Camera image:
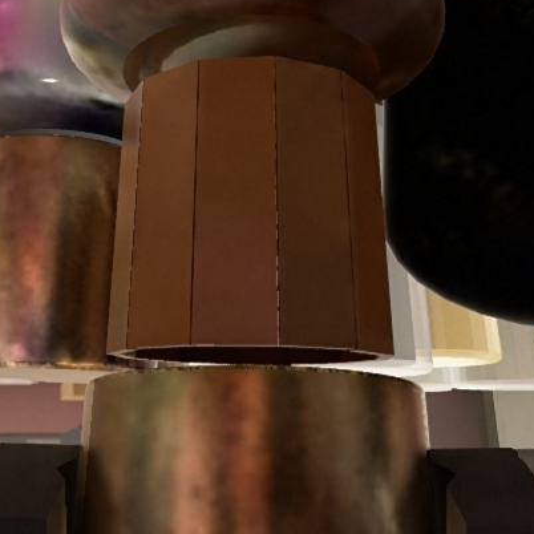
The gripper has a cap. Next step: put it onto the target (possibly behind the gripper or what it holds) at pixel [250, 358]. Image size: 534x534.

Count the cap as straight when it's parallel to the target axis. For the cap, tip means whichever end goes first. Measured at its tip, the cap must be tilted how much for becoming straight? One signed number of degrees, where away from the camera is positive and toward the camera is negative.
-5°
